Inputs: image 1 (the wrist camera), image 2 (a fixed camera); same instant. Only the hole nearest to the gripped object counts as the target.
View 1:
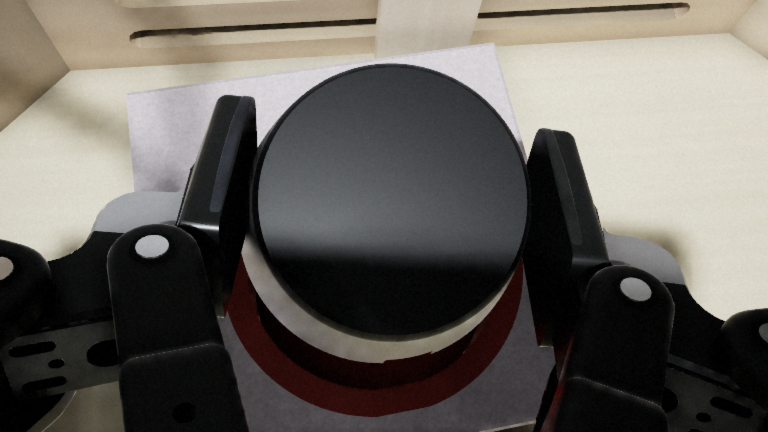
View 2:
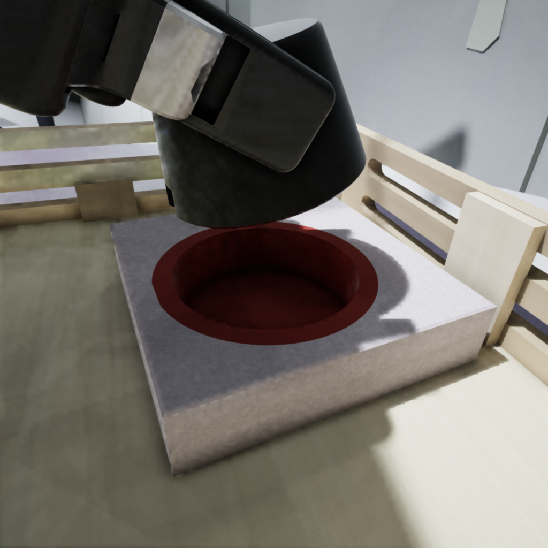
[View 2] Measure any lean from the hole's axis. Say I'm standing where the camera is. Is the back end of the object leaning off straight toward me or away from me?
Toward

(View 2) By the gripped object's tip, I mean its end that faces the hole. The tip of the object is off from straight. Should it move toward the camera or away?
toward

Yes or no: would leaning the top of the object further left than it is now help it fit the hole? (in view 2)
no

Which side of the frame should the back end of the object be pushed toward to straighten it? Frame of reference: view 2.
Right
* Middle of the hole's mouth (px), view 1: [373, 261]
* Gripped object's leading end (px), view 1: [381, 219]
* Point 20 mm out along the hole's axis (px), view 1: [377, 236]
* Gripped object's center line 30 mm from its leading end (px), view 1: [390, 204]
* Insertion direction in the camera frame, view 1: [-0.06, 0.35, 0.94]
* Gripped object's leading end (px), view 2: [265, 176]
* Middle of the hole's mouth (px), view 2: [265, 269]
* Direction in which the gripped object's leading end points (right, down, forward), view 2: [0.22, 0.78, 0.58]
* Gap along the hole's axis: 34 mm
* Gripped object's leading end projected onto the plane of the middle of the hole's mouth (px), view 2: [264, 269]
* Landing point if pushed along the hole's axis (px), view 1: [374, 263]

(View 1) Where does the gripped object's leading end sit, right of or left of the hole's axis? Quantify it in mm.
0 mm

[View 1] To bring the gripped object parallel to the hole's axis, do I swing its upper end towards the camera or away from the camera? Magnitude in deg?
Away, 15 deg

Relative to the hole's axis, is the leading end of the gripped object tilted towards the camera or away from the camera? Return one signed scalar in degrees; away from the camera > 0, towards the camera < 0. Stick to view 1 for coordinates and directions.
+15
